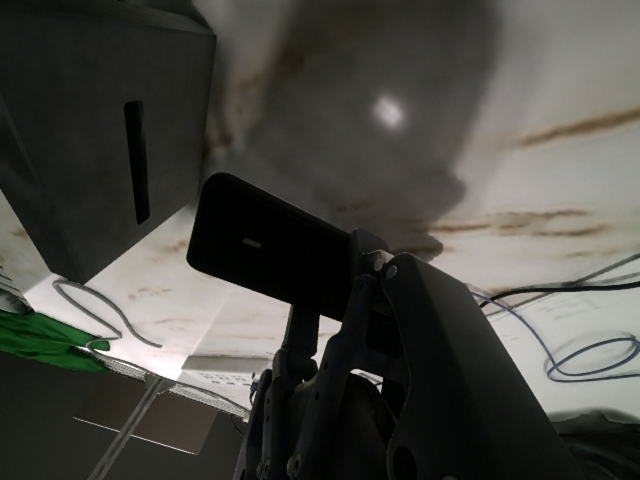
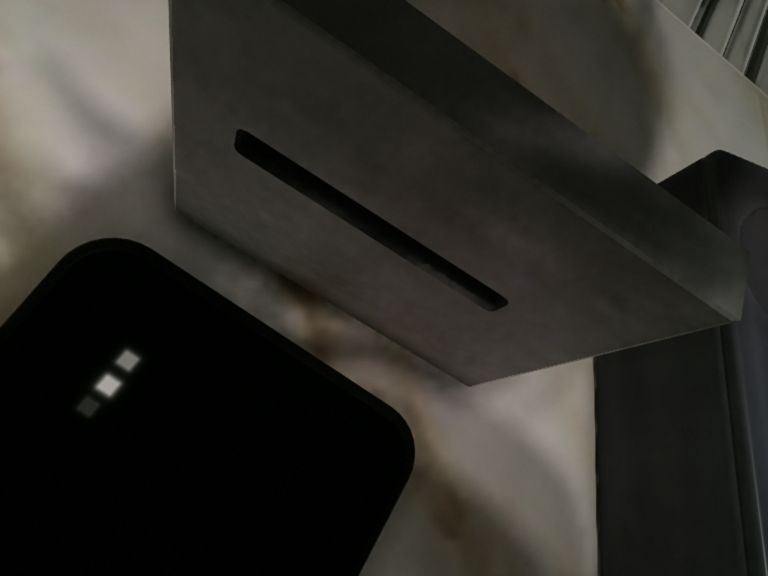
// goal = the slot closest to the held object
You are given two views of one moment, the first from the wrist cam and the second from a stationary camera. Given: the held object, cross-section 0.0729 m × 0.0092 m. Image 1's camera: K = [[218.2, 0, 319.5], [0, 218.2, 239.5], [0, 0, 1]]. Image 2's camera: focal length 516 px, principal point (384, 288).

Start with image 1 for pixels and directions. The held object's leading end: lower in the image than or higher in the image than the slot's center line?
Lower

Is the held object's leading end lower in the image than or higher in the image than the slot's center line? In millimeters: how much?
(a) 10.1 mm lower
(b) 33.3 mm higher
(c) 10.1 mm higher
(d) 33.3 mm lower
a
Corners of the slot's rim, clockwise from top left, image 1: (123, 103), (143, 99), (149, 217), (137, 226)
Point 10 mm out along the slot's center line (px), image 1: (158, 183)
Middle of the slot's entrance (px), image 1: (139, 173)
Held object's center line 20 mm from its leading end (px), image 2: (212, 427)
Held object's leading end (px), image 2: (276, 333)

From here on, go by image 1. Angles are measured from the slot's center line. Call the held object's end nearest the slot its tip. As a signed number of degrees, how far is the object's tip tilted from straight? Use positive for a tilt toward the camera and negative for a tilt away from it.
+7°
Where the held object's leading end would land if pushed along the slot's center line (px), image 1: (129, 190)
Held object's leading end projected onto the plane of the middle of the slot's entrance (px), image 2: (358, 196)
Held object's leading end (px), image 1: (195, 222)

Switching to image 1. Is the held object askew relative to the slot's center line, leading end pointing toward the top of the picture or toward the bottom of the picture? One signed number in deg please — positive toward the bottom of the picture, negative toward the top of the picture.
3

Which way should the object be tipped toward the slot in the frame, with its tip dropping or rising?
rising

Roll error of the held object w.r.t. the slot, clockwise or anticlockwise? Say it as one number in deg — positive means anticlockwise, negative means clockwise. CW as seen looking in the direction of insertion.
-3

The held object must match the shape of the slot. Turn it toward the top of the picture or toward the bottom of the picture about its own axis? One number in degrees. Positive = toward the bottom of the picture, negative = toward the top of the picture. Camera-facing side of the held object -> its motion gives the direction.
3
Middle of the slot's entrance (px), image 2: (374, 227)
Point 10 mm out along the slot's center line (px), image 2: (355, 260)
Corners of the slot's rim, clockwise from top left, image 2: (237, 125), (512, 302), (490, 313), (233, 150)

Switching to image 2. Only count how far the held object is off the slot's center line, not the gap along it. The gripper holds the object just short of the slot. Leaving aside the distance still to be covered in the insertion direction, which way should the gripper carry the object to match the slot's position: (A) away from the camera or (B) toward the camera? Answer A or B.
A

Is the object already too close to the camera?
Yes

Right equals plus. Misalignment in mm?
-6.6 mm

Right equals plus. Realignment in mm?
6.6 mm
